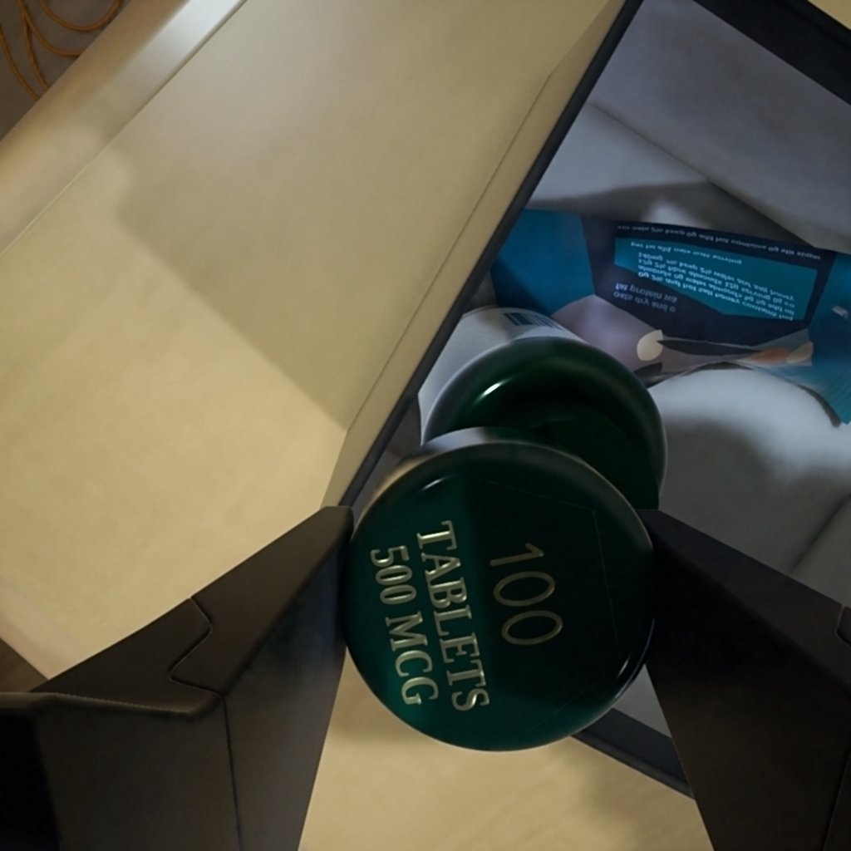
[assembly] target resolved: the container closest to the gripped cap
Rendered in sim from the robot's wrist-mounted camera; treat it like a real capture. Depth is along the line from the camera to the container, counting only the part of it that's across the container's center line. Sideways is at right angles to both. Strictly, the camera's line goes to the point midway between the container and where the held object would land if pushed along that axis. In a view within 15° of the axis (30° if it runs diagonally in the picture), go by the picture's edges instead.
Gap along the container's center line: 21.1 mm
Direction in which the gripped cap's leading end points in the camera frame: [0.01, -0.14, 0.99]
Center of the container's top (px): (568, 507)
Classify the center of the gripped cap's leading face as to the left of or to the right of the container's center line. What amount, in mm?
Left, 14.6 mm
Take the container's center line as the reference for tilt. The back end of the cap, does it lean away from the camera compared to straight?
No
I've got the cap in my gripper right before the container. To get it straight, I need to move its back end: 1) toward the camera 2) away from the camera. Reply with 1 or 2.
2
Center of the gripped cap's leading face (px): (489, 560)
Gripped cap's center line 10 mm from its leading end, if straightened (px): (497, 592)
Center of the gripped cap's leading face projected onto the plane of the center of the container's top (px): (478, 509)
